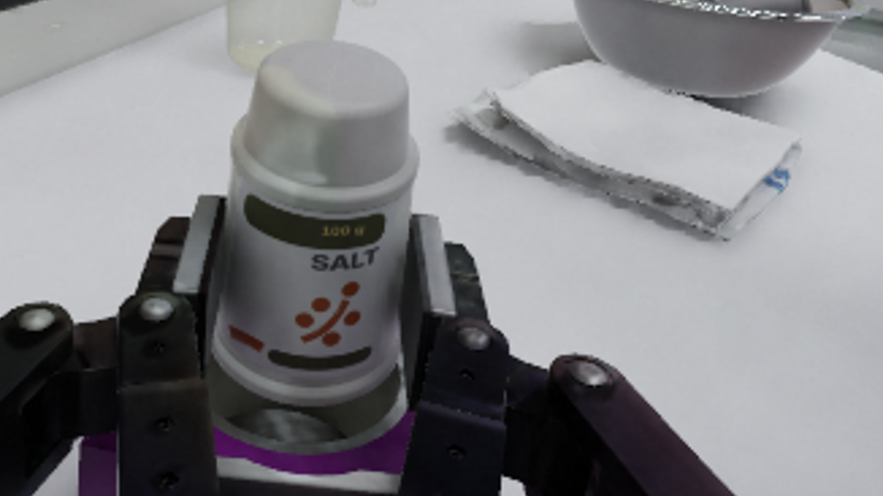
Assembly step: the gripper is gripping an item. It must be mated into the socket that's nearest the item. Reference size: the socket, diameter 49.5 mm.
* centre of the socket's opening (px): (294, 363)
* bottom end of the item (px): (303, 330)
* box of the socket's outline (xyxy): [187, 299, 400, 443]
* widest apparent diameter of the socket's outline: 214 px
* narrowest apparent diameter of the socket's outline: 141 px
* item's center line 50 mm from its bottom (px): (325, 144)
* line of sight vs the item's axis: 46 degrees
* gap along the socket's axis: 9 mm
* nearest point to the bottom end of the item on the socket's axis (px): (298, 329)
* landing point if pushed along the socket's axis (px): (299, 363)
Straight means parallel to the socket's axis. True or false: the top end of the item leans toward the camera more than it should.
True
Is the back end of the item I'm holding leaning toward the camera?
Yes.
